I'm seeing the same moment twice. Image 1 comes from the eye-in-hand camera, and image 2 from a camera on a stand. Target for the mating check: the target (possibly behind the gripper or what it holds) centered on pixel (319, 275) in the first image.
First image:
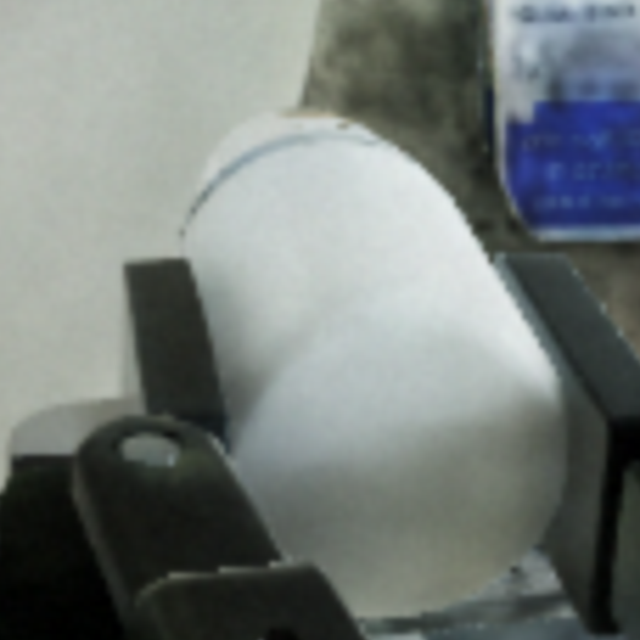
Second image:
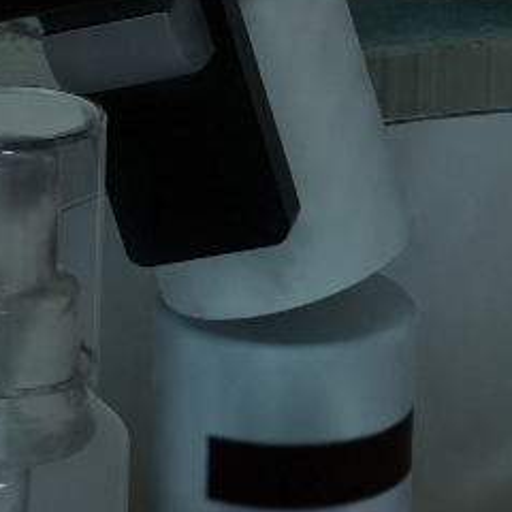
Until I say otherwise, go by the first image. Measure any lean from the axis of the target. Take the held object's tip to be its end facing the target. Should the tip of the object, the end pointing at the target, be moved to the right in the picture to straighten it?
Yes

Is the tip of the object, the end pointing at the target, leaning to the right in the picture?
No

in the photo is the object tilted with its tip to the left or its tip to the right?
left

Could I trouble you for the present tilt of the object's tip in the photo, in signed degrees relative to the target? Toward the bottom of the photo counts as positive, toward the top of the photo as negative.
-17°
